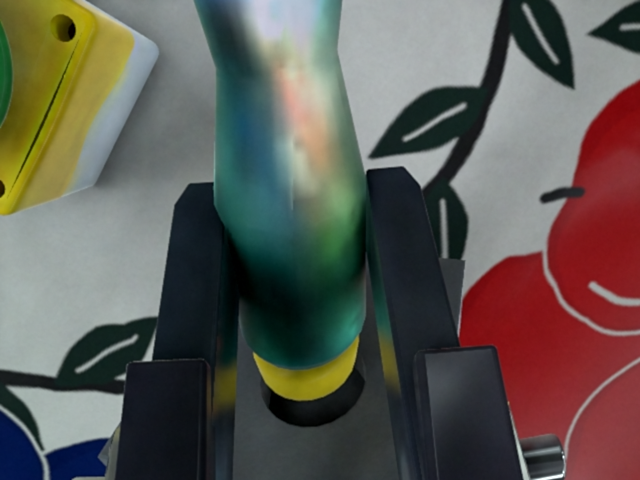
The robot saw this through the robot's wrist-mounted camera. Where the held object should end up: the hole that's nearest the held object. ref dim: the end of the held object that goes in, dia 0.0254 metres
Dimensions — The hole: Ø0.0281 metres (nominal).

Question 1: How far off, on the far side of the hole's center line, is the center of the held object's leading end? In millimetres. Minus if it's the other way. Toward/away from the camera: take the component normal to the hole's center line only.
-2
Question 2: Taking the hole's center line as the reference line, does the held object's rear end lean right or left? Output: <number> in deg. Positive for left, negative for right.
-3
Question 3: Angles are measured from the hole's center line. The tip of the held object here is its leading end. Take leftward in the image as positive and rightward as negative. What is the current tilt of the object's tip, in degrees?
3°
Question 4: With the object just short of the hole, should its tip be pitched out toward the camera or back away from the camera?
Back away from the camera
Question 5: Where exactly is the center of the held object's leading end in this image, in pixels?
(308, 363)
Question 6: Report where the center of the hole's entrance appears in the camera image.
(312, 375)
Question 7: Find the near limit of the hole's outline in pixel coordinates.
(325, 425)
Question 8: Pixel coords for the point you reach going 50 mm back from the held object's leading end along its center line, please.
(276, 185)
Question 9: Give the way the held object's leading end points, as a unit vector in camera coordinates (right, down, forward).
[0.10, 0.80, 0.59]
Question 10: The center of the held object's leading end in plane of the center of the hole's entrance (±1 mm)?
no
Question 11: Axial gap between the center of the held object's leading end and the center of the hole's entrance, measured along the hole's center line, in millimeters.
8 mm
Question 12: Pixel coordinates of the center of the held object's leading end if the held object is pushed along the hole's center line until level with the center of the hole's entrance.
(313, 382)
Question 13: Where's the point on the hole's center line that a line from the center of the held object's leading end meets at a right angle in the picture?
(307, 356)
